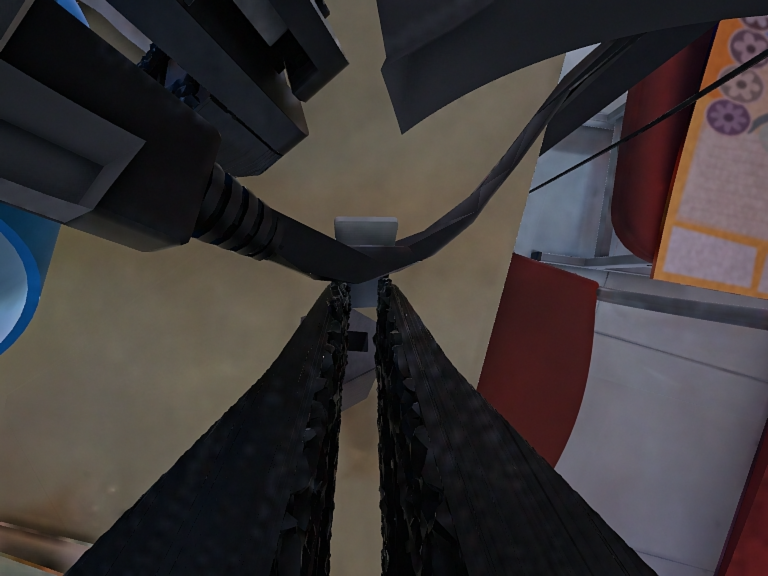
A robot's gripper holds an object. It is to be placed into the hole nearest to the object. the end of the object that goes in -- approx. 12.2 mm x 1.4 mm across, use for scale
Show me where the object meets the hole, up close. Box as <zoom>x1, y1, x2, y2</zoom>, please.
<zoom>260, 180, 460, 380</zoom>
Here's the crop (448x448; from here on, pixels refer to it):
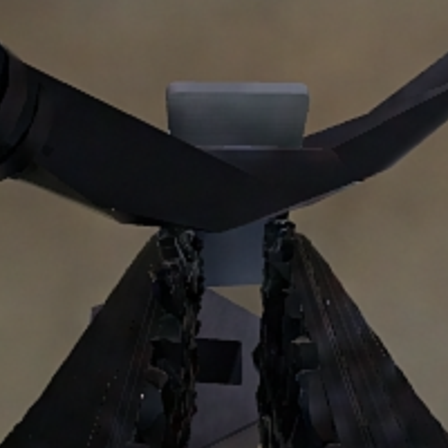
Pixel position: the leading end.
[228, 282]
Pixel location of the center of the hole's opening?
[179, 358]
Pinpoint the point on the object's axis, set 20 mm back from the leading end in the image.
[235, 173]
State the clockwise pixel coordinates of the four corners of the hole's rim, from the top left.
[118, 331], [242, 341], [242, 385], [111, 376]
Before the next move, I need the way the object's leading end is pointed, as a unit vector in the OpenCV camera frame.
[-0.10, 0.58, 0.81]
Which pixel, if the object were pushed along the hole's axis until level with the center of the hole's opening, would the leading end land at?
[208, 358]
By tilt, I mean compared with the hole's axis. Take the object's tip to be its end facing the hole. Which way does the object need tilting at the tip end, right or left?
Left
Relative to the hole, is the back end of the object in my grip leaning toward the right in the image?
No
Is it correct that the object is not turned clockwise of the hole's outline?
Yes
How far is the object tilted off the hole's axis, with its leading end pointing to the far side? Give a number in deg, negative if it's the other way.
+6
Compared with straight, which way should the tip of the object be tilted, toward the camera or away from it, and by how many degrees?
Toward the camera, 6°
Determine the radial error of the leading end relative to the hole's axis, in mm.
4.2
